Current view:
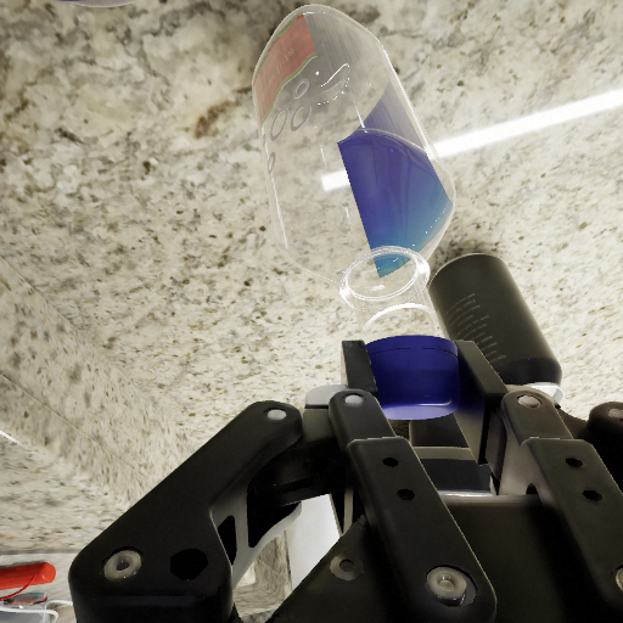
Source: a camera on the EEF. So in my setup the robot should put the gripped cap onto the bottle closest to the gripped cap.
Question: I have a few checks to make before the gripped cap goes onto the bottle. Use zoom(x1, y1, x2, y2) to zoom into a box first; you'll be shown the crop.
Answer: zoom(330, 240, 520, 430)
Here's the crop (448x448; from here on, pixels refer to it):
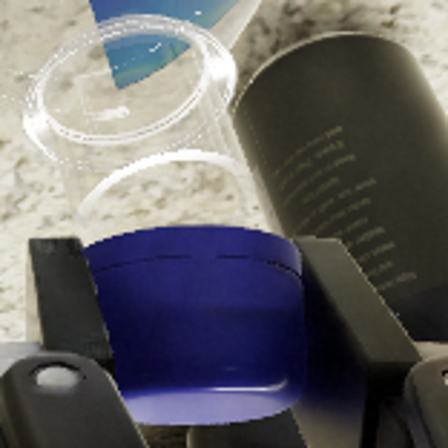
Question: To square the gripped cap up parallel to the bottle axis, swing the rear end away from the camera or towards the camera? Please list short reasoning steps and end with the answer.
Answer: If it were straight, the gripped cap would be seen about 57° from end-on
It's seen about 73° from end-on
Its rear end leans 73 - 57 = 16° away from the camera, so its leading end points towards the camera
So: Towards
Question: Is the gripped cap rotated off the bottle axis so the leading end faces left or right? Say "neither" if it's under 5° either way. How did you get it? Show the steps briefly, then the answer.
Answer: Leading end at x=183, y=259
10 mm back along its center line: x=188, y=333
If it were straight, that would be at x=203, y=322
The difference has a component of 18.1 px left
At about 7.82 px/mm, that's 18.1 / 7.82 = 2.3 mm
Its rear end leans asin(2.3 / 10) = 13° that way, so its leading end points right
So: Right
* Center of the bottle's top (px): x=164, y=210
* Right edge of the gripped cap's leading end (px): x=299, y=251
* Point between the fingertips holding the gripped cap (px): x=174, y=300
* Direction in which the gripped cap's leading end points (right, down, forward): [0.01, -0.93, 0.37]
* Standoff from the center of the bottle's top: 8.5 mm
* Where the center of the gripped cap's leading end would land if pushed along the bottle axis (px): x=167, y=209
